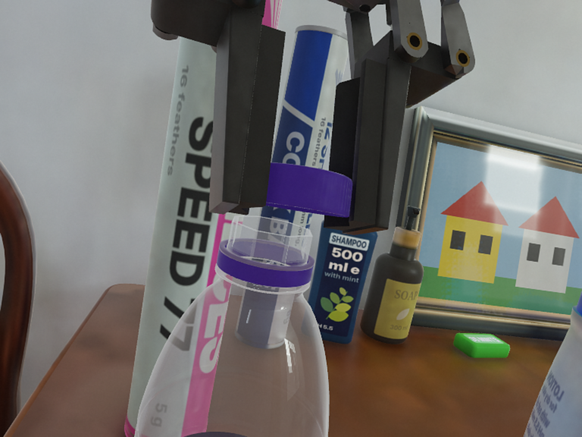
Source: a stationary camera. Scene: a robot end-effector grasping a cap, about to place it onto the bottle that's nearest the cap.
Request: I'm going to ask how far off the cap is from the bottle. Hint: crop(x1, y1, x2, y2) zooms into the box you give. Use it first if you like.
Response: crop(170, 90, 420, 340)
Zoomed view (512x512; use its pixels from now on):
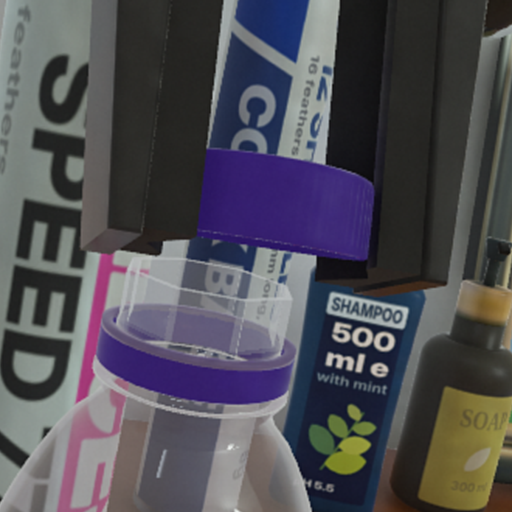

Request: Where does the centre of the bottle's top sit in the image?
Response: (210, 277)

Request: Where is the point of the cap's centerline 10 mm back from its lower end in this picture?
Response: (272, 180)

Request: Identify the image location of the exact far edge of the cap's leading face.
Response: (259, 247)

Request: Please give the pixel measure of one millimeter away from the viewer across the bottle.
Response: 1.2

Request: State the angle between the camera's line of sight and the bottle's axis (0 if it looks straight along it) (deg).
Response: 79°

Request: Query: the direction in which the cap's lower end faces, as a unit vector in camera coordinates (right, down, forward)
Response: [-0.16, 0.99, -0.01]

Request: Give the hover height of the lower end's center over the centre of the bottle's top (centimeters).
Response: 0.69 cm

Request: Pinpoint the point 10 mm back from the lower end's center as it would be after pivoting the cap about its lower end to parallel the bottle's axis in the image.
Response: (274, 180)

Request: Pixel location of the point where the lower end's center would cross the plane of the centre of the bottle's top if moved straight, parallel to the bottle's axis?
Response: (253, 286)

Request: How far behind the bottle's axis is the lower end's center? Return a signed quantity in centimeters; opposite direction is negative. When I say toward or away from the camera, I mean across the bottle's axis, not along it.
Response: -0.06

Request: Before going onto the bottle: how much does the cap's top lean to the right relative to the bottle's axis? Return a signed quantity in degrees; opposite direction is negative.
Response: -2

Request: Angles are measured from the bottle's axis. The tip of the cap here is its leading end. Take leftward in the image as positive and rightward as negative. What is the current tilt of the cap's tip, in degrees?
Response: -2°

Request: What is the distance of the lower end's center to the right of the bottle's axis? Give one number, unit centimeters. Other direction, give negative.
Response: 0.69

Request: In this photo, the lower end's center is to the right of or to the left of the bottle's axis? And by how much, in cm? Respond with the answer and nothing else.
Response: right, 0.69 cm

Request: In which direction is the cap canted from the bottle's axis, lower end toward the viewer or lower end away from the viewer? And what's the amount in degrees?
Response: toward, 10°

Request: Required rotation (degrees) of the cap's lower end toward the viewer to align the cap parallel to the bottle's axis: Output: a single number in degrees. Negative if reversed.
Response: -10

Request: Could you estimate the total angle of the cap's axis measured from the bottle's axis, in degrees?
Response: 11°
